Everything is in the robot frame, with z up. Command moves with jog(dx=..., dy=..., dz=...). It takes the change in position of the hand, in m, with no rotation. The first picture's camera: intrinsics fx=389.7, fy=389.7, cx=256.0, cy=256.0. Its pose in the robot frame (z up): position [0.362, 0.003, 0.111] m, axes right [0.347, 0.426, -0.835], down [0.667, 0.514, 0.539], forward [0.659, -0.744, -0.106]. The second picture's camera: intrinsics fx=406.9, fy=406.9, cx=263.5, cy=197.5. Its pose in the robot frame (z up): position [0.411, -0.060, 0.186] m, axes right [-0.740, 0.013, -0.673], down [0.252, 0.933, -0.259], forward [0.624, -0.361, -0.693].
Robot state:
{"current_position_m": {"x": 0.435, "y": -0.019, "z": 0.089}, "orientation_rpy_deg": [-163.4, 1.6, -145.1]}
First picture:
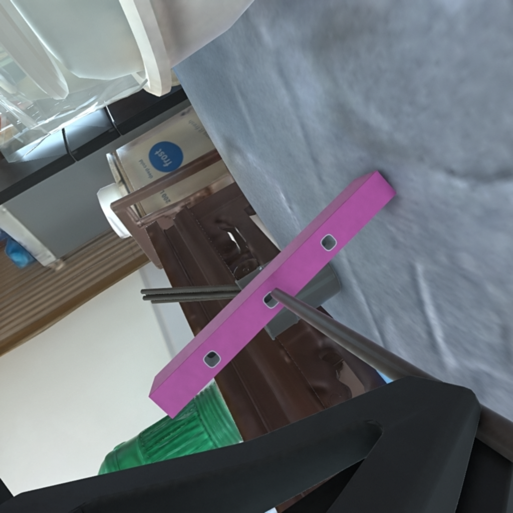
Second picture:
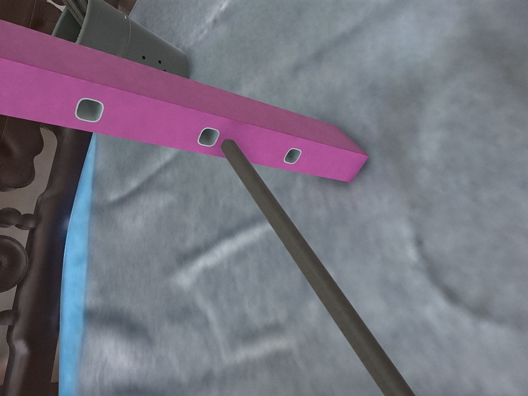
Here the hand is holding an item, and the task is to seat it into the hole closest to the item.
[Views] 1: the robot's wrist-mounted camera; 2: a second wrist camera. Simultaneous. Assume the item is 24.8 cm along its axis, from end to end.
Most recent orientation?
[-163.4, 1.6, -145.1]
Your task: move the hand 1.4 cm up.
jog(dx=0.000, dy=0.000, dz=0.014)
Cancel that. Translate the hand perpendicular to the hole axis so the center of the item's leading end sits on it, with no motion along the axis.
jog(dx=0.003, dy=0.002, dz=0.003)
